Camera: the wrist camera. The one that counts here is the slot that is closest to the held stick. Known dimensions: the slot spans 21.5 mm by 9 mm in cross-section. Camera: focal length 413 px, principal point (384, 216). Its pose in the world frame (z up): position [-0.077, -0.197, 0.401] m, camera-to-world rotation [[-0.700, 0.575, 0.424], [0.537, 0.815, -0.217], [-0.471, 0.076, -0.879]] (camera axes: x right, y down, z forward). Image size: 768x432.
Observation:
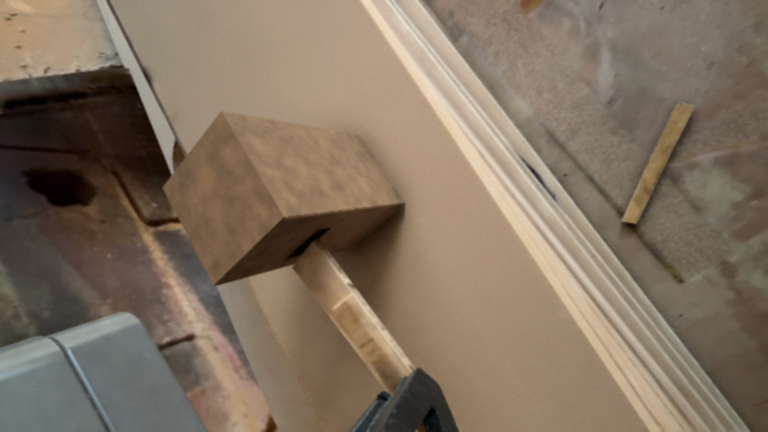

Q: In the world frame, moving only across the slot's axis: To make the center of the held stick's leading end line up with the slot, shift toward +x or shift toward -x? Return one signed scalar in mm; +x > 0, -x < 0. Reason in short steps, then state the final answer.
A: Move to the right ≈ 2.6 mm, along [-0.79, 0.00, -0.61]
Move further from the camera ≈ 0.5 mm, along [0.61, 0.00, -0.79]
x: 2.6 × -0.79 + 0.5 × 0.61 = -1.7 mm
So: -1.7
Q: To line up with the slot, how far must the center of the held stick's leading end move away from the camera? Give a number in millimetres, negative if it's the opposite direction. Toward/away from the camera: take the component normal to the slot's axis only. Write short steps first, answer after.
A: Leading end at (304, 251), slot at (307, 243)
Gap along the axis ≈ 2.0 mm
Pushed straight in, it lands at (301, 246)
Its miss has a component of 0.3 px nearer to the camera
Scale that way ≈ 0.65 px/mm
Offset = 0.3 / 0.65 = 0.5 mm
So: 0.5
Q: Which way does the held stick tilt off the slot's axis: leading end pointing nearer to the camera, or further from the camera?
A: Nearer
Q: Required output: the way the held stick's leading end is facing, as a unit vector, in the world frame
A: [0.07, -0.99, 0.10]
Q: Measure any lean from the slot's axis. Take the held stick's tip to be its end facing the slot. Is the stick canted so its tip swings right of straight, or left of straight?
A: Left
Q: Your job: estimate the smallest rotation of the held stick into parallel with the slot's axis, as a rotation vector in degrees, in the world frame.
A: [6, 0, -4]
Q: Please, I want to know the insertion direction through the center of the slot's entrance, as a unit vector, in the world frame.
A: [0.00, -1.00, 0.00]
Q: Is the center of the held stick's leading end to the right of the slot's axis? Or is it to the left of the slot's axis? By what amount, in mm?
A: Left, 2.6 mm
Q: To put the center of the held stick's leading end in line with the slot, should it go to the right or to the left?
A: Right
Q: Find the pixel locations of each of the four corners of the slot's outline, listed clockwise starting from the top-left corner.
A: (284, 260), (317, 229), (331, 227), (298, 256)
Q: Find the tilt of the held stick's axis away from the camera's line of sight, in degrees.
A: 78 deg
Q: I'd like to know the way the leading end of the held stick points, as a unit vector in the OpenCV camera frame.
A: [-0.63, -0.76, 0.15]
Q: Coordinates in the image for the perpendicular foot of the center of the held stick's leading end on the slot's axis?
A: (310, 247)
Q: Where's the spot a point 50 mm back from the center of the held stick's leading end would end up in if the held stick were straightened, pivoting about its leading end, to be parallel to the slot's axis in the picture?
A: (371, 364)
